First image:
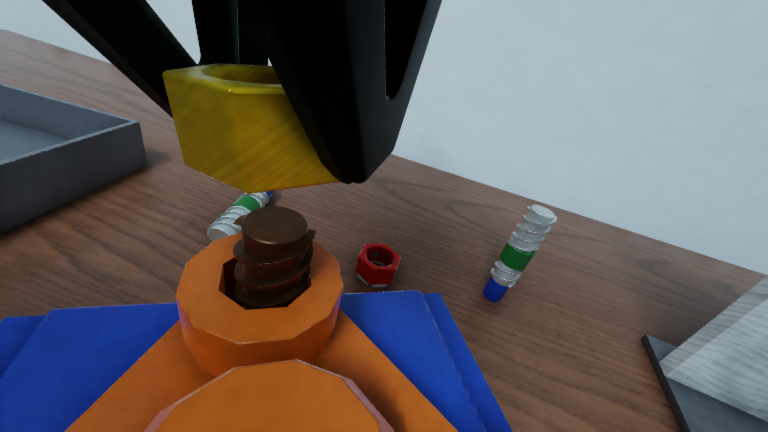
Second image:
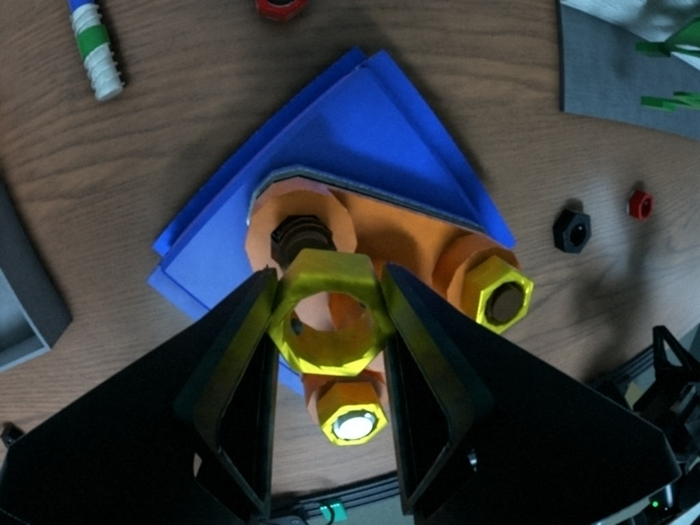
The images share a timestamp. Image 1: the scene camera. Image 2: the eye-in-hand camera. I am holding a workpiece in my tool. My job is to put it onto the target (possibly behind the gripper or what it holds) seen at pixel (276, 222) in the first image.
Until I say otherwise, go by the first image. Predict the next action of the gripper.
Tilt the workpiece's tail end 7.4° to the right and 4.7° nearer to the camera, pivoting on its leading end. Move the workpiece 5.5 mm further from the camera. Then guide it straight on.
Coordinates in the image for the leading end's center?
[281, 159]
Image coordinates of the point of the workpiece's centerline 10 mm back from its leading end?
[277, 108]
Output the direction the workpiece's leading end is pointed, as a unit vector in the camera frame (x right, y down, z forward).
[-0.09, 0.86, 0.50]
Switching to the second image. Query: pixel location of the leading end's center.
[329, 298]
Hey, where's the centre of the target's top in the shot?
[308, 259]
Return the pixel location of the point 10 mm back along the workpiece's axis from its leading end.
[330, 318]
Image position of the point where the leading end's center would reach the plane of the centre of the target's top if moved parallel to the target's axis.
[320, 269]
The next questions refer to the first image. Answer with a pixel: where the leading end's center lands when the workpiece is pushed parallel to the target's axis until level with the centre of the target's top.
[277, 236]
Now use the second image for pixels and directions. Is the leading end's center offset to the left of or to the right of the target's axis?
Right
